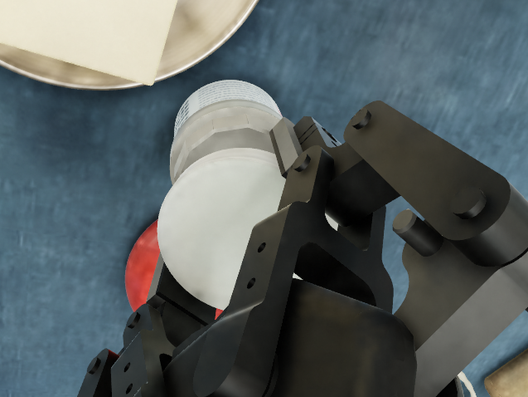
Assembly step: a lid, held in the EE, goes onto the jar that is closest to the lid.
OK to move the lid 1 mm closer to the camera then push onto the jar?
Not yet. Swing the lid's tail end 13° right and 11° farther from the camera, pivoting on its leading end. Then make that move, and slide it straight on.
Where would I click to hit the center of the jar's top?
(238, 183)
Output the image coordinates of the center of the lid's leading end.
(245, 225)
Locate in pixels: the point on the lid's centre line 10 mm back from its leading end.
(241, 240)
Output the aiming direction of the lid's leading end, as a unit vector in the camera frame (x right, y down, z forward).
[0.15, -0.35, 0.92]
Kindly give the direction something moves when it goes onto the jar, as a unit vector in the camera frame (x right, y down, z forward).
[-0.10, -0.49, 0.87]
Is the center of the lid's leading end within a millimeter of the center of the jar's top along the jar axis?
No
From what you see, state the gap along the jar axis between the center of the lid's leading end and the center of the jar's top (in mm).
25 mm
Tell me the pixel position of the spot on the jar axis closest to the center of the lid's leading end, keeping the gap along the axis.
(246, 222)
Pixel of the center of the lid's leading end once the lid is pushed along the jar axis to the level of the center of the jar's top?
(238, 186)
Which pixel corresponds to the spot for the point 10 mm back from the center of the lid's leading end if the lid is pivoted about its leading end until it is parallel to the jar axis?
(249, 244)
